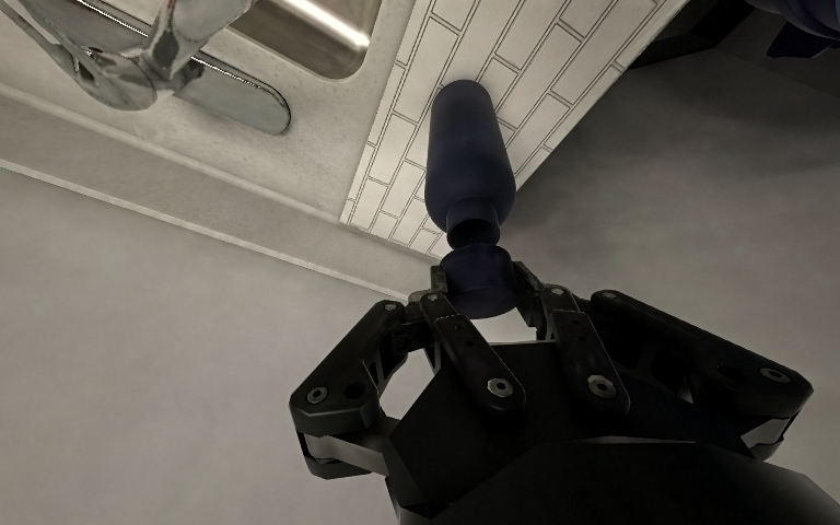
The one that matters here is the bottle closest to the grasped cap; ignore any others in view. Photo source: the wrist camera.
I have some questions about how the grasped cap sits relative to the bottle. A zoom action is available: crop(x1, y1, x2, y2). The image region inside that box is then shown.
crop(390, 160, 560, 330)
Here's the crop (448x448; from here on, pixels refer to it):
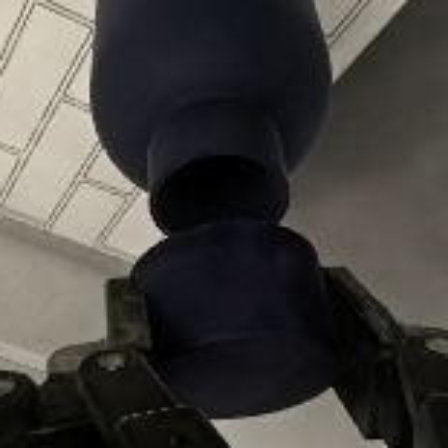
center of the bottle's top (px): [218, 203]
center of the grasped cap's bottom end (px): [221, 273]
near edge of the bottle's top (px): [213, 149]
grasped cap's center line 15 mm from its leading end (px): [230, 331]
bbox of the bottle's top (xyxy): [149, 148, 289, 250]
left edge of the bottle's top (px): [148, 210]
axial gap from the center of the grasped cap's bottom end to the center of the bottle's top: 31.7 mm
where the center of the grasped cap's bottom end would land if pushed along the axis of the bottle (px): [212, 180]
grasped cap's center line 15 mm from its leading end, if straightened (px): [226, 325]
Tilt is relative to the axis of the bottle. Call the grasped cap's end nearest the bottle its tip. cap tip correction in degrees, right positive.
3
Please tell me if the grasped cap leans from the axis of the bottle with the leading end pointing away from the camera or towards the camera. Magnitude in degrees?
10° towards
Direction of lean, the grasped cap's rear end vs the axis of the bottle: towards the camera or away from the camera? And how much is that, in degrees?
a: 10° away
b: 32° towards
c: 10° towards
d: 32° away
a
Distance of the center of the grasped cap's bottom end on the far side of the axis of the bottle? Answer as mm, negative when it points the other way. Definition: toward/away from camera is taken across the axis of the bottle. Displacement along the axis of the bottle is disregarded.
-8.2
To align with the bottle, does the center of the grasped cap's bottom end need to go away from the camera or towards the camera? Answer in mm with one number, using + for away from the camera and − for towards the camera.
8.2
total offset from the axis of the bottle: 8.2 mm
